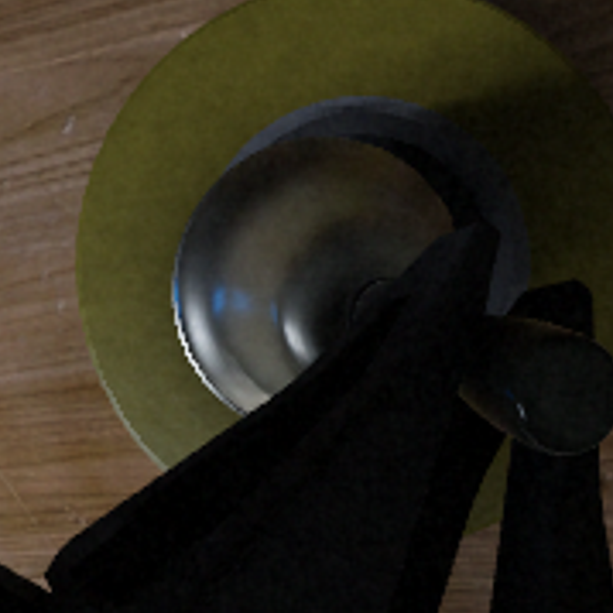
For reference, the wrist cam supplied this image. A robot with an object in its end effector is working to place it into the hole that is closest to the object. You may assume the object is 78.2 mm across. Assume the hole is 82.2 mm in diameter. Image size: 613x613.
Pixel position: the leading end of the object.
(323, 287)

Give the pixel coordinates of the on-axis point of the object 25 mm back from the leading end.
(346, 297)

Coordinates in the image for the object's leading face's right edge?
(464, 284)

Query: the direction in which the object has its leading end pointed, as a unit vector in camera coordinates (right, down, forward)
[-0.20, -0.07, 0.98]

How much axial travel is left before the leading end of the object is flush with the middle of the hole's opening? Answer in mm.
Hard to tell from nearly end-on: about 5 to 28 mm. A side view would settle it.

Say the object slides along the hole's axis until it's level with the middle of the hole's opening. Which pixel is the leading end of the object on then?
(324, 288)

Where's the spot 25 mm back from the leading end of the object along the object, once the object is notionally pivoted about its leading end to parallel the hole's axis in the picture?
(321, 285)

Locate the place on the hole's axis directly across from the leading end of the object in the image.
(363, 258)

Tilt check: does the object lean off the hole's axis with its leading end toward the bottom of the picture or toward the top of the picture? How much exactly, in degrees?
6.3° up

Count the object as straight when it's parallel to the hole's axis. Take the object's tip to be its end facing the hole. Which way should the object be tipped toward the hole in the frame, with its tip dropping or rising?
dropping

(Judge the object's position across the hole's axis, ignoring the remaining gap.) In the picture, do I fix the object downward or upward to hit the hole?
Fix it upward in the picture.

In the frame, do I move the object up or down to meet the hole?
up

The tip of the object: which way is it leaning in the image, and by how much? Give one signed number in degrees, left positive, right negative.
13.5°

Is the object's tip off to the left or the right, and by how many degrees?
The left, 13.5°

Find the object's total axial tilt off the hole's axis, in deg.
14.9
